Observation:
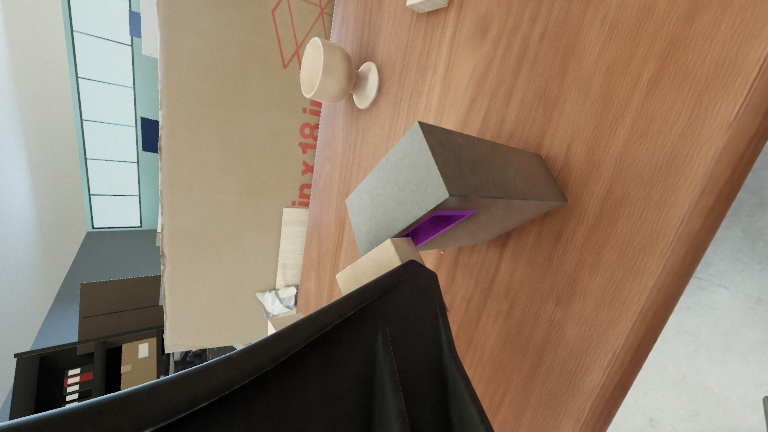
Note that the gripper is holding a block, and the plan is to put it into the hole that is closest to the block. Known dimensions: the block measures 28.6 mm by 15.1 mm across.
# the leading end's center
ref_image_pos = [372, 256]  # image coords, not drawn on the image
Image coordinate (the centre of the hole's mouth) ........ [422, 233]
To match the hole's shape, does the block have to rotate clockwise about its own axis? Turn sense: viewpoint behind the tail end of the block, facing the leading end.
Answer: No
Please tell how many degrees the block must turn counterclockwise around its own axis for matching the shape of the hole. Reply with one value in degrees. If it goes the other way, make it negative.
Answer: 16
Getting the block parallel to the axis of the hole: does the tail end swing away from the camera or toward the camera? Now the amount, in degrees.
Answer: Toward, 2°
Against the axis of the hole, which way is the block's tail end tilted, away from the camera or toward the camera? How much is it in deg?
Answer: Away, 2°
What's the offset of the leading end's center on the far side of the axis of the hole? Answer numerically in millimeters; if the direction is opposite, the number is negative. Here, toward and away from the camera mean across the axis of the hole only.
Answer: -4.5
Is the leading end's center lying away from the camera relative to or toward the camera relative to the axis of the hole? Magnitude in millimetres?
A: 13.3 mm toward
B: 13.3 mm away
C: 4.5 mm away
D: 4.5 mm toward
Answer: D
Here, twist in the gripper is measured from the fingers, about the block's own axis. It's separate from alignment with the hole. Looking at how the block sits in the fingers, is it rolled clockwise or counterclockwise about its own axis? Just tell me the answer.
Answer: Clockwise
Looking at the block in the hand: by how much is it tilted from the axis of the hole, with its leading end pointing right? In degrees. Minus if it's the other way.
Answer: -8
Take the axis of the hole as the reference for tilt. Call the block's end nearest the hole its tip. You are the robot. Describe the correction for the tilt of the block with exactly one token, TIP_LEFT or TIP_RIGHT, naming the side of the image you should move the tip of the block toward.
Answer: TIP_RIGHT
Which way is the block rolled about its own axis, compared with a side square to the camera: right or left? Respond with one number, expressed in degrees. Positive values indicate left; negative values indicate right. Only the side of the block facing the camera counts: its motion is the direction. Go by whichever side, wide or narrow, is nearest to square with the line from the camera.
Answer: 36
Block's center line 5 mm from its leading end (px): [378, 268]
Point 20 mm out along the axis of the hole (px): [440, 283]
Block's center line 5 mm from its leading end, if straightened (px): [376, 268]
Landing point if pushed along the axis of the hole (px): [370, 247]
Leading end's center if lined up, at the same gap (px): [425, 241]
